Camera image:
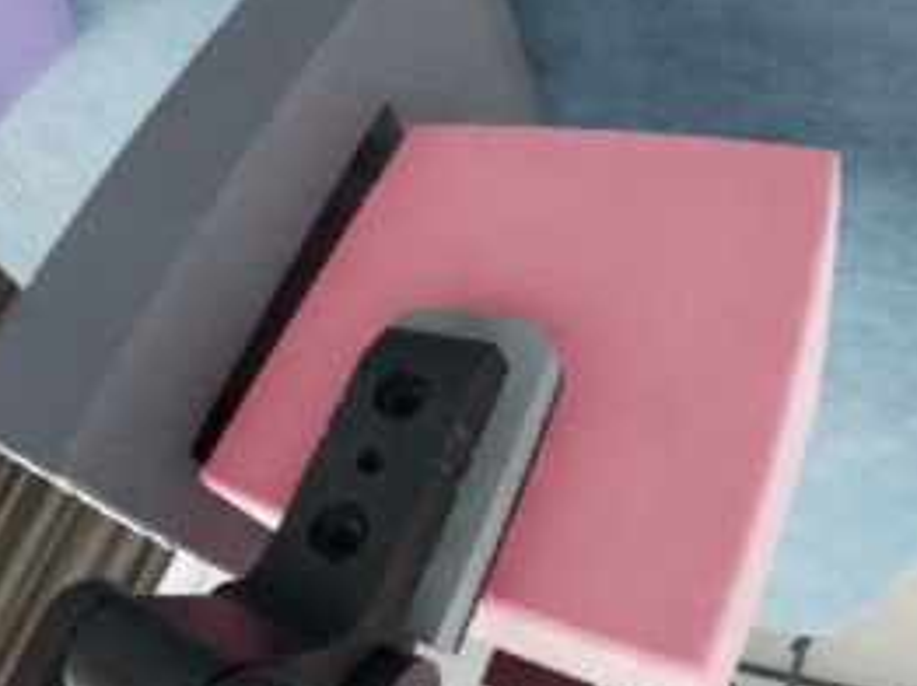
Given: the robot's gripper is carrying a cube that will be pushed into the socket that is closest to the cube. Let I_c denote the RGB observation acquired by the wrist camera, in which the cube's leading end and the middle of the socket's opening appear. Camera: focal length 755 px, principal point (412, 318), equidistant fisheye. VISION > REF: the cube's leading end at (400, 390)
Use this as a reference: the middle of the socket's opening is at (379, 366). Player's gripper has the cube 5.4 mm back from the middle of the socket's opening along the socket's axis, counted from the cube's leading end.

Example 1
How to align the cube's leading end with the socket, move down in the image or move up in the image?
up

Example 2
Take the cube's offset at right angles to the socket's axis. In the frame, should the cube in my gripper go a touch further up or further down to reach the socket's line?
up

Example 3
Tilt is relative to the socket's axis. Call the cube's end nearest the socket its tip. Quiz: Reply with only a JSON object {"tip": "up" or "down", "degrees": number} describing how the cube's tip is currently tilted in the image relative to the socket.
{"tip": "up", "degrees": 2}

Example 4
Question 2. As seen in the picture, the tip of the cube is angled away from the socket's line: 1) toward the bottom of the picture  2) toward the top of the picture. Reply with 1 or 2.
2

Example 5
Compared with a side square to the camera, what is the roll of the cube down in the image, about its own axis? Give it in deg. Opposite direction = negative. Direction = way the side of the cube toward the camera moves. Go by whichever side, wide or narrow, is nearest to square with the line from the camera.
-21

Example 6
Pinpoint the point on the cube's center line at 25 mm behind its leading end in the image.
(519, 423)

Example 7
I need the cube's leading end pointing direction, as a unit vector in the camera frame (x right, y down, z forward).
[-0.82, -0.18, 0.54]

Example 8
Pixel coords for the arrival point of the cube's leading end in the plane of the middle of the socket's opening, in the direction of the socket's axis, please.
(375, 384)

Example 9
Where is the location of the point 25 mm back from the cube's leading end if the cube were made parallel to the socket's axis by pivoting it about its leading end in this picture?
(524, 420)
